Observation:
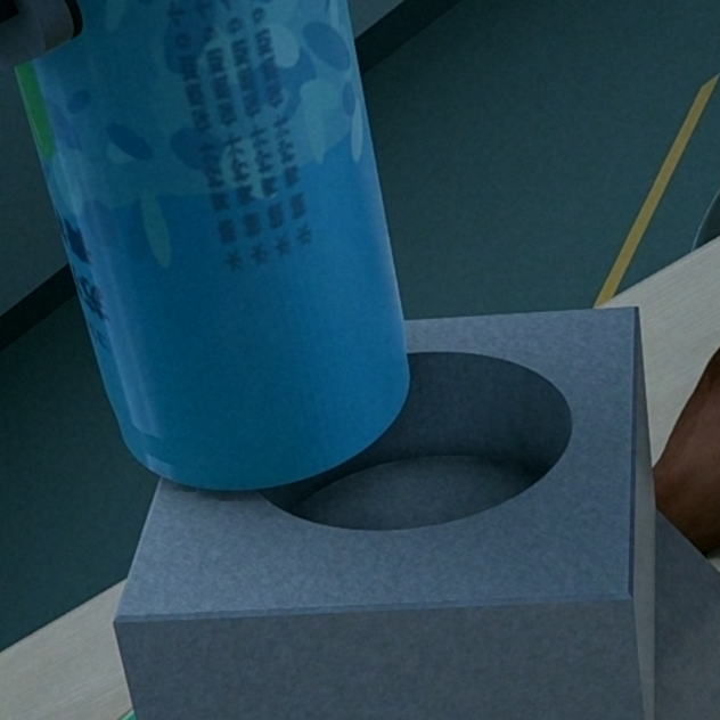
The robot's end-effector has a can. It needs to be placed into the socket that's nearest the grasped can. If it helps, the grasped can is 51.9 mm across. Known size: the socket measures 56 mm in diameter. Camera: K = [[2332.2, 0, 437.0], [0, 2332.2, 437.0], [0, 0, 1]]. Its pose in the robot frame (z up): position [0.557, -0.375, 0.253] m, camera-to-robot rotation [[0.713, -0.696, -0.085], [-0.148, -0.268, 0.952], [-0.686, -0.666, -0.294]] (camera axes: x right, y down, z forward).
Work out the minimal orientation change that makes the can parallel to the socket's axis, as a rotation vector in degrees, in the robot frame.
[-5, 2, 4]

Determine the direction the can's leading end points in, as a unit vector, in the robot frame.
[-0.49, 0.37, -0.79]

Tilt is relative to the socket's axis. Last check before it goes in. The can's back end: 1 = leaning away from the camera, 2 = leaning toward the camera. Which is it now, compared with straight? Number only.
2

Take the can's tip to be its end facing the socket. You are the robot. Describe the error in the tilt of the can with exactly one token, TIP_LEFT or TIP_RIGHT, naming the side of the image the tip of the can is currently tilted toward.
TIP_RIGHT

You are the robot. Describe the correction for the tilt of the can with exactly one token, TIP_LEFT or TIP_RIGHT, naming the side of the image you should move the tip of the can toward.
TIP_LEFT

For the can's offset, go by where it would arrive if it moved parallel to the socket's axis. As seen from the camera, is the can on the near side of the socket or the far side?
far

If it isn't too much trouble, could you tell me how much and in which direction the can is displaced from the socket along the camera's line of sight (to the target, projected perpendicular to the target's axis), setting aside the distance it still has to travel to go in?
12.9 mm away from the camera
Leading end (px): (264, 395)
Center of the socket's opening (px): (408, 435)
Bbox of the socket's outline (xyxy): [245, 351, 572, 530]
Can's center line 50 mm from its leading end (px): (208, 151)
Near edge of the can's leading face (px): (277, 487)
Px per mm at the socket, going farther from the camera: 3.1
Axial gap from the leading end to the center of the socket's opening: 5.0 mm
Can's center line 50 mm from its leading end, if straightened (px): (216, 132)
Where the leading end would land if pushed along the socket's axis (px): (269, 419)
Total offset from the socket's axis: 26.5 mm
